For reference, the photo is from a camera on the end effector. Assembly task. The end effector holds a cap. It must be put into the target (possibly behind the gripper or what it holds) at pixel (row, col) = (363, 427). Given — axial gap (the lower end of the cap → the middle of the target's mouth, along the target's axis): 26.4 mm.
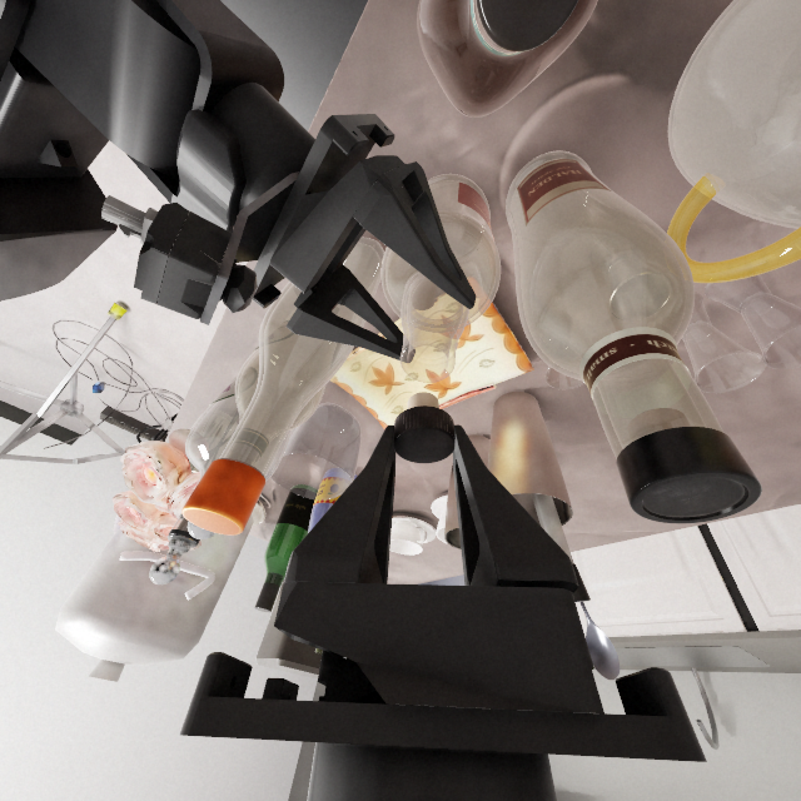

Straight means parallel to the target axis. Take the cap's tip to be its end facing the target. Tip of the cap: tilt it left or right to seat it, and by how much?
Right by 7°
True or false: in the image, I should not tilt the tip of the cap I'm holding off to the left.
True
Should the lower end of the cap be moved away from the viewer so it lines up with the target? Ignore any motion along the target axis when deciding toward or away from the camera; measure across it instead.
No
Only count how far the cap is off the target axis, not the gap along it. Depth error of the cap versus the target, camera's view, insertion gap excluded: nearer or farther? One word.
farther
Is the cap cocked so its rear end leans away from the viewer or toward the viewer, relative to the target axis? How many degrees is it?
Away, 1°
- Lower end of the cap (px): (423, 401)
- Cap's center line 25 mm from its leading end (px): (424, 442)
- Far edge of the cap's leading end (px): (421, 411)
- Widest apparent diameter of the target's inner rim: 42 px
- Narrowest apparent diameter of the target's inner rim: 32 px
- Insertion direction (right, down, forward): [0.15, -0.71, 0.68]
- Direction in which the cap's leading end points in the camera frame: [0.03, -0.73, 0.68]
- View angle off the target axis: 40°
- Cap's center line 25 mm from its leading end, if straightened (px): (417, 441)
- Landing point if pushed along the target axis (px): (428, 367)
